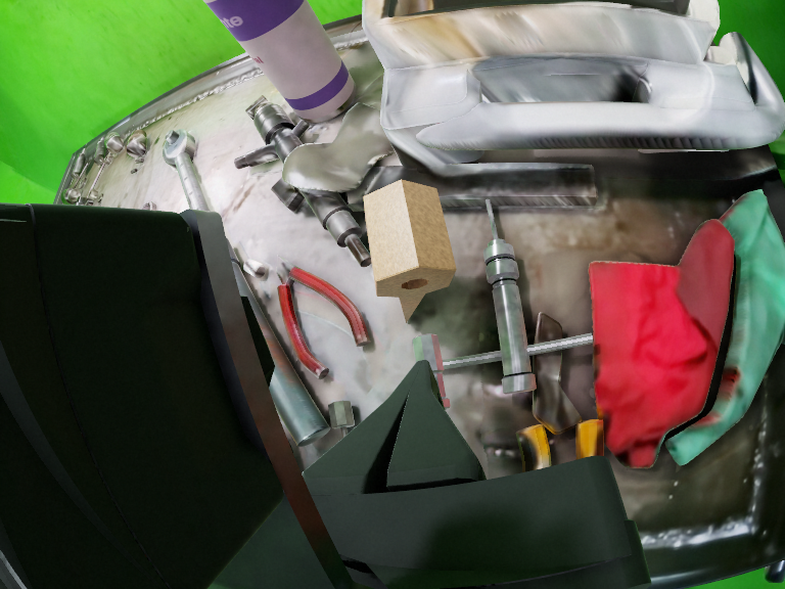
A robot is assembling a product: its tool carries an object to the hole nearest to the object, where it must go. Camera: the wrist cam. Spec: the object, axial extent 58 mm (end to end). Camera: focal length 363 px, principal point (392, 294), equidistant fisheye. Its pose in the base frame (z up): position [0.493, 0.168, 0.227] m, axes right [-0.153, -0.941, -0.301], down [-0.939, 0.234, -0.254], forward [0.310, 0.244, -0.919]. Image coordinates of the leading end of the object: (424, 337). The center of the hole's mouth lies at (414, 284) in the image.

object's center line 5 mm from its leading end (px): (426, 347)
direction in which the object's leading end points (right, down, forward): [-0.14, -0.91, 0.38]
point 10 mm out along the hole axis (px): (418, 304)
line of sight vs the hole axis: 71°
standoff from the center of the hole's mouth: 24.5 mm
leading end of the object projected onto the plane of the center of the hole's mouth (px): (415, 286)

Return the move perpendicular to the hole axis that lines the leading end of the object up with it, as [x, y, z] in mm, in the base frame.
[0.0, -0.8, 3.7]

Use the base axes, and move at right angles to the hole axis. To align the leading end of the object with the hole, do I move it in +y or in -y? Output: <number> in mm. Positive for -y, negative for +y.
0.8

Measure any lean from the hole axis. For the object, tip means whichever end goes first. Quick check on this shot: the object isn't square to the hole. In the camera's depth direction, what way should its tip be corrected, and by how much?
Toward the camera, 4°

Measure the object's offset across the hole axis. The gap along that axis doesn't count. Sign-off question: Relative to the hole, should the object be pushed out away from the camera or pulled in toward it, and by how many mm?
In toward the camera, 3.8 mm

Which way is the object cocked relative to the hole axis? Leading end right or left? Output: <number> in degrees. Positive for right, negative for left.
0

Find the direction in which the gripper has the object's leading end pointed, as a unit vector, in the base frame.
[1.00, 0.01, -0.07]
